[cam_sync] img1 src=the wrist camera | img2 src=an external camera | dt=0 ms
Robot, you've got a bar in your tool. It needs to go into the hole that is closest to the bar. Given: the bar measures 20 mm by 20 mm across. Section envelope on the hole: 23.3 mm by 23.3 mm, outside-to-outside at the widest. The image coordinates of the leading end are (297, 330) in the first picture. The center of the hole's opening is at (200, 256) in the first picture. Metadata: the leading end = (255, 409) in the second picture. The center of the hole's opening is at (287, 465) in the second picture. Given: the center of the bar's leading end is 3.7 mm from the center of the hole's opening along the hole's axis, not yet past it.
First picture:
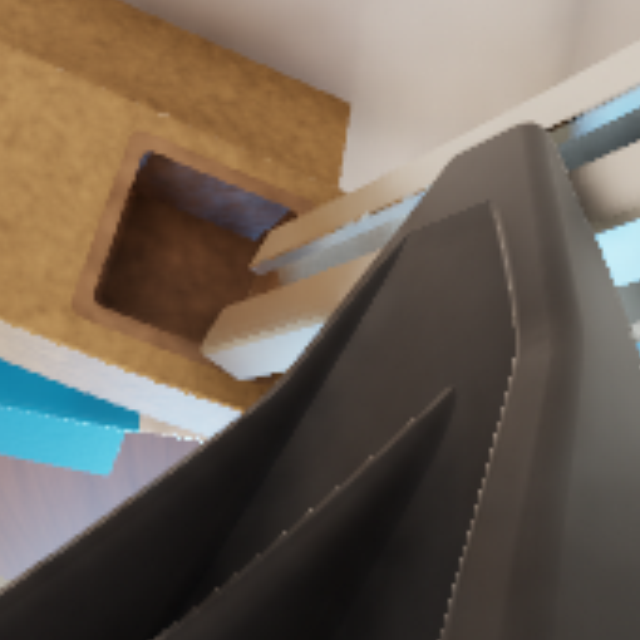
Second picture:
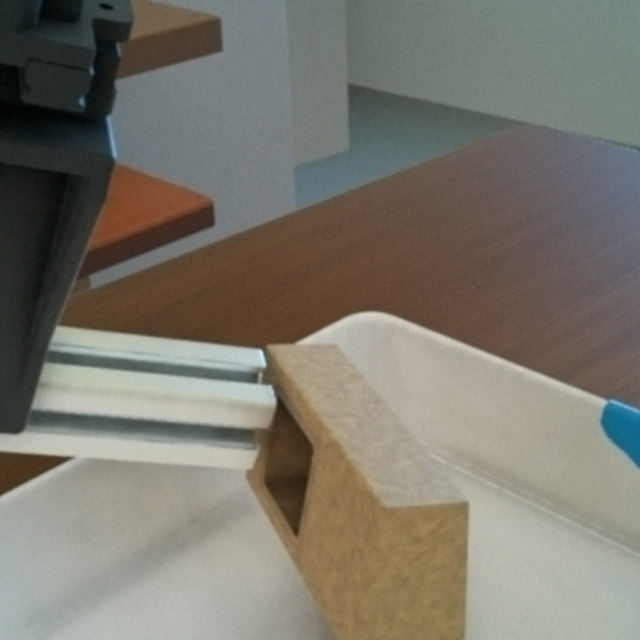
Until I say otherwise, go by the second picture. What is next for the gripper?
Swing the bar's back end 7.3° toward the bottom of the picture, pivoting on its leading end. Roll it 13.5° anticlockwise, as seen from its back end. Shift the bar 12.9 mm toward the bottom of the picture and 8.8 mm nearer to the camera. Then slide it straight in.
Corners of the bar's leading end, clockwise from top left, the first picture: (273, 225), (390, 310), (323, 436), (196, 350)
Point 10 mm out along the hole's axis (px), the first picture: (226, 232)
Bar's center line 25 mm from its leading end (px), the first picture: (396, 301)
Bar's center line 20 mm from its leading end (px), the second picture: (170, 401)
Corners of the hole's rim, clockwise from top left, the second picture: (277, 393), (314, 447), (297, 540), (263, 482)
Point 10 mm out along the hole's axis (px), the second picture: (244, 468)
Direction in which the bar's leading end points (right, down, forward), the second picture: [0.92, 0.12, 0.36]
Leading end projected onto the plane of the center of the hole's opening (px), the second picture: (270, 408)
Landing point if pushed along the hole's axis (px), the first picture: (286, 337)

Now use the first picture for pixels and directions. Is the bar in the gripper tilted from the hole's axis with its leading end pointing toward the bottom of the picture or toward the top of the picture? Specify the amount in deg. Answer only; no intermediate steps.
6.6° up
